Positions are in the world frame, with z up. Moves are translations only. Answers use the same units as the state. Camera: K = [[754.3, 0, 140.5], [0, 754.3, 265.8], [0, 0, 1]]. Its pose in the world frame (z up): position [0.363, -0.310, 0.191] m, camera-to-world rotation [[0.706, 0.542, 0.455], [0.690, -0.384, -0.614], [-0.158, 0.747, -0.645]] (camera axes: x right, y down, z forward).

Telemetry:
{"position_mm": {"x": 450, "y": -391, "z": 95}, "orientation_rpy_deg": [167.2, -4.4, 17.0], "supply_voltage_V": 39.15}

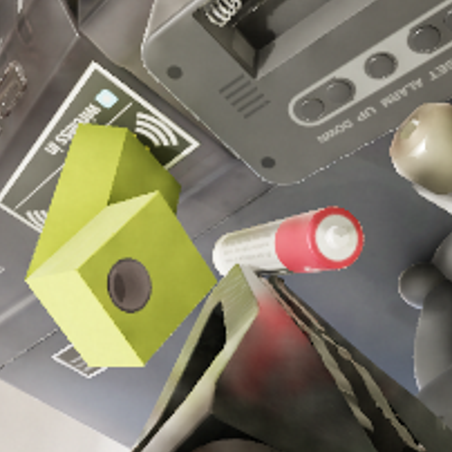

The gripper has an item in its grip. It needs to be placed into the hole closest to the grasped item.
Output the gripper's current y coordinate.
-391

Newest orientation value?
[167.2, -4.4, 17.0]

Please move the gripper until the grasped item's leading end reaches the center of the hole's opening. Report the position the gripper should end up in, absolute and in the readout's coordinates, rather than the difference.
{"x": 445, "y": -420, "z": 93}
